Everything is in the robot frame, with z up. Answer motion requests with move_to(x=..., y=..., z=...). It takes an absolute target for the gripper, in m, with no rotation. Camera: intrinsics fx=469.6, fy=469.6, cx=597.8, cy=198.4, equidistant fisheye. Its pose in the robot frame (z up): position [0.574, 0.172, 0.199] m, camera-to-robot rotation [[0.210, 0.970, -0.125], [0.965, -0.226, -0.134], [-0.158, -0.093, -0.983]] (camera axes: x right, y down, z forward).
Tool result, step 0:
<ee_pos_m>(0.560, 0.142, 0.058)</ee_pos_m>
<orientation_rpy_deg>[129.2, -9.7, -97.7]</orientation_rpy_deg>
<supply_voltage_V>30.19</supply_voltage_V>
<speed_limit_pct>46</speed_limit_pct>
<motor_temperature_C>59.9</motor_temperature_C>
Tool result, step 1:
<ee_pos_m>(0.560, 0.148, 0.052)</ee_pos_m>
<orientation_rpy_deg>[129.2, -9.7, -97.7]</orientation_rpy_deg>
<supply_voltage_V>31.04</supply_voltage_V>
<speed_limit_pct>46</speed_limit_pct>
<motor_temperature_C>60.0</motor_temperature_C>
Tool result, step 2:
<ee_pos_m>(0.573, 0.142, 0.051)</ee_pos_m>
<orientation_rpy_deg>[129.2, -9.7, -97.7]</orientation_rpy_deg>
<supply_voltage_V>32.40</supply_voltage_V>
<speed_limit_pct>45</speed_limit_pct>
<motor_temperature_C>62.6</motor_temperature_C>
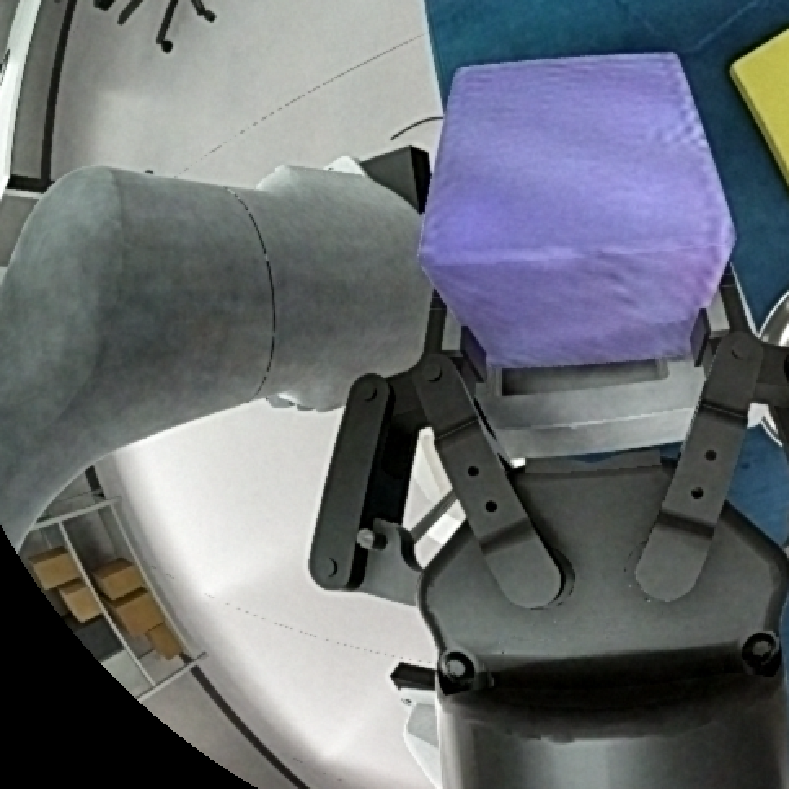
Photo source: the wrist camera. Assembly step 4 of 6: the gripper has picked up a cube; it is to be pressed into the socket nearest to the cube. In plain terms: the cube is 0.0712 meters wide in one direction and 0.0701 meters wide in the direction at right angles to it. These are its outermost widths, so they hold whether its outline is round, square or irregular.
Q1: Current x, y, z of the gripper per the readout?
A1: (0.573, 0.142, 0.051)

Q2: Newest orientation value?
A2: [129.2, -9.7, -97.7]

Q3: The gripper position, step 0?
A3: (0.560, 0.142, 0.058)

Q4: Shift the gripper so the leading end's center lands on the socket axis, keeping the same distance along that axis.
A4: move_to(x=0.570, y=0.135, z=0.050)

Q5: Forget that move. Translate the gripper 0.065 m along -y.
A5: move_to(x=0.573, y=0.077, z=0.051)
